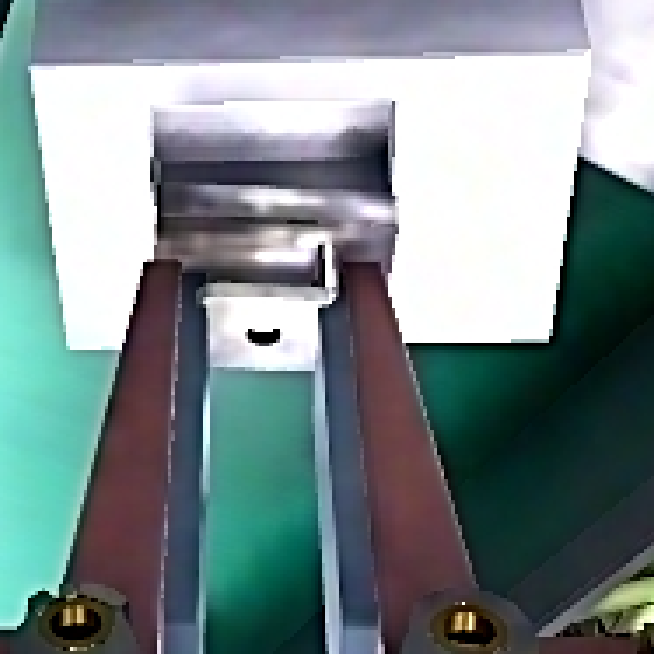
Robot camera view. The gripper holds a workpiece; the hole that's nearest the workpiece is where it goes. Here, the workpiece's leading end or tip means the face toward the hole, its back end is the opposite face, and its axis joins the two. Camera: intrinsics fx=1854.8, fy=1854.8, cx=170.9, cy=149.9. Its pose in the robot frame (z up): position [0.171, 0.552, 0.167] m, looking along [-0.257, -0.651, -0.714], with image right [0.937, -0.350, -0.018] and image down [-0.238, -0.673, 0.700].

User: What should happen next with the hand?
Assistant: Twist the workpiece 5° counterclockwise, as seen from its back end. Shift the workpiece 2 mm towards the camera. Then slide it straight in.
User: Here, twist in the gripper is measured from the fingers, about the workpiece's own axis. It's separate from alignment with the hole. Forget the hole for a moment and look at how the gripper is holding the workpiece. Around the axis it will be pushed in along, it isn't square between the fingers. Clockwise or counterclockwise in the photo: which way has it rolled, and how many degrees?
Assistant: clockwise, 4 degrees
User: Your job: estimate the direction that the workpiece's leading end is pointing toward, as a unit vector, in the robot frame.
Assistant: [0.01, 0.01, -1.00]
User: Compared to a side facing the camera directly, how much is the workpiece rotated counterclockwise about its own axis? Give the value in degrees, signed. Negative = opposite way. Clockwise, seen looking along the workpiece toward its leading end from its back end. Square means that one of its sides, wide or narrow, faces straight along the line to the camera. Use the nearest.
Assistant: -5
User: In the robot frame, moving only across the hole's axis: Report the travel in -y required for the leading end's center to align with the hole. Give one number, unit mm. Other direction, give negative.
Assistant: -2
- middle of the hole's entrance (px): [271, 156]
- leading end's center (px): [272, 233]
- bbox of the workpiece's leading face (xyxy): [153, 182, 398, 282]
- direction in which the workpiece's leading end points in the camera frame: [0.03, -0.71, 0.70]
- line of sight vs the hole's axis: 45°
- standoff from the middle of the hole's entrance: 10 mm
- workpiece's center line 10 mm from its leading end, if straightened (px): [274, 300]
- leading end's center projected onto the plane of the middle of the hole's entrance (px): [270, 169]
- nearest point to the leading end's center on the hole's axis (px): [273, 220]
